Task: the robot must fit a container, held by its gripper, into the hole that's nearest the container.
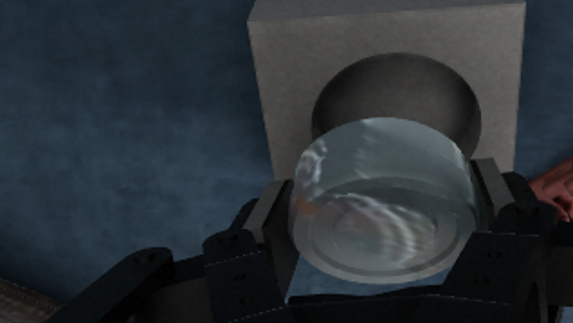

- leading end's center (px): (380, 174)
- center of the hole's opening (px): (395, 129)
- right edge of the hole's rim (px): (481, 124)
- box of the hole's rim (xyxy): [310, 52, 481, 196]
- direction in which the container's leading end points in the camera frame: [0.02, -0.69, 0.72]
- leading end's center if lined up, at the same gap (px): (397, 158)
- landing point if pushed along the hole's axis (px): (379, 145)
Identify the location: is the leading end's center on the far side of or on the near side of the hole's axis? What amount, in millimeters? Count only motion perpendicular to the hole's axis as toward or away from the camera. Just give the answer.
far side, 5.8 mm
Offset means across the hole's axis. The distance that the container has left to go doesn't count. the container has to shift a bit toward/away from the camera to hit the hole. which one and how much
toward, 5.8 mm
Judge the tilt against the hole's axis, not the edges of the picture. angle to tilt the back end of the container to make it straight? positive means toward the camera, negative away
+12°
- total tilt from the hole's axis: 13°
